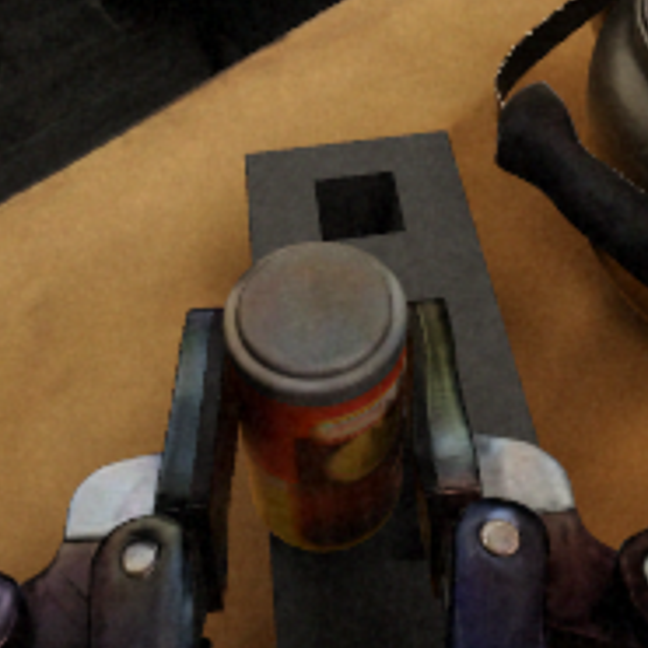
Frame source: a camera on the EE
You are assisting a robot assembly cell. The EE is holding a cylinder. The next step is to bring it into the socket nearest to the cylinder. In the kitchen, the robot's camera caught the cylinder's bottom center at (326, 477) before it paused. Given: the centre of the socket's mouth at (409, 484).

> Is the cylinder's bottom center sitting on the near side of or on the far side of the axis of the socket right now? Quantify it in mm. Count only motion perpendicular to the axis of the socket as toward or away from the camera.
1 mm to the near side

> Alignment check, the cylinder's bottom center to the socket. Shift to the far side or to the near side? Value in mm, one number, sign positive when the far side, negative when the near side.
1

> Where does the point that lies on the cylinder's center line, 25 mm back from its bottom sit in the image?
(321, 400)

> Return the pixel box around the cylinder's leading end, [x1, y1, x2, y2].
[250, 408, 401, 553]

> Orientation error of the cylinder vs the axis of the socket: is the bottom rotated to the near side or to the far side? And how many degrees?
1.3 degrees to the far side

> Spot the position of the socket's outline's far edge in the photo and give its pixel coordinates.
(403, 415)

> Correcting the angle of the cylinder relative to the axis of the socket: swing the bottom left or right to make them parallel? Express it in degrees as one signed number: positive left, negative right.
-0.9

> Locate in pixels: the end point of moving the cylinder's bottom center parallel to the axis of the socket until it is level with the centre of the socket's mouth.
(328, 492)

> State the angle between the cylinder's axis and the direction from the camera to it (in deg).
27.3
